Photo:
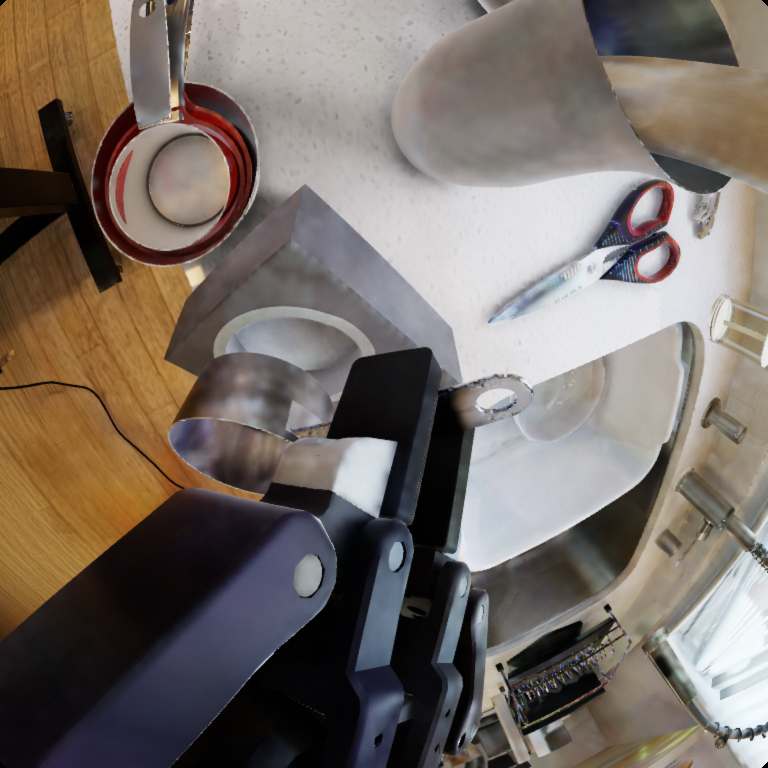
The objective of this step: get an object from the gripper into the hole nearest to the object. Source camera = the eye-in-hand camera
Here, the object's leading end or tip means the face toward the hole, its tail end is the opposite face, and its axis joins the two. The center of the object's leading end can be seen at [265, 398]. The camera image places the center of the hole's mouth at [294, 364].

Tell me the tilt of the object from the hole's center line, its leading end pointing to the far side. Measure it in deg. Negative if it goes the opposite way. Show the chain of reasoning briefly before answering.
If it were straight, the object would be seen about 60° from end-on
It's seen about 57° from end-on
Its tail end leans 60 - 57 = 3° to the near side, so its leading end points to the far side
Answer: 3
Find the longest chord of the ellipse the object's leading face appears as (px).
137 px
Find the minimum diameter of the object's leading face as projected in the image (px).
76 px
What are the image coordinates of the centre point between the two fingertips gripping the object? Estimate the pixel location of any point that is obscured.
[419, 391]
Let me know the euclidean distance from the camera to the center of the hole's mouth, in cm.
14.9 cm
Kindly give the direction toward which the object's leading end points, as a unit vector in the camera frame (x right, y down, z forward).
[0.07, -0.78, 0.62]
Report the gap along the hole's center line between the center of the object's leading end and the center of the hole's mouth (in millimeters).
17.5 mm
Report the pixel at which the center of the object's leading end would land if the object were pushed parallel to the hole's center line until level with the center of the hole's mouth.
[271, 359]
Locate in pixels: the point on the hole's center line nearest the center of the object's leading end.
[290, 402]
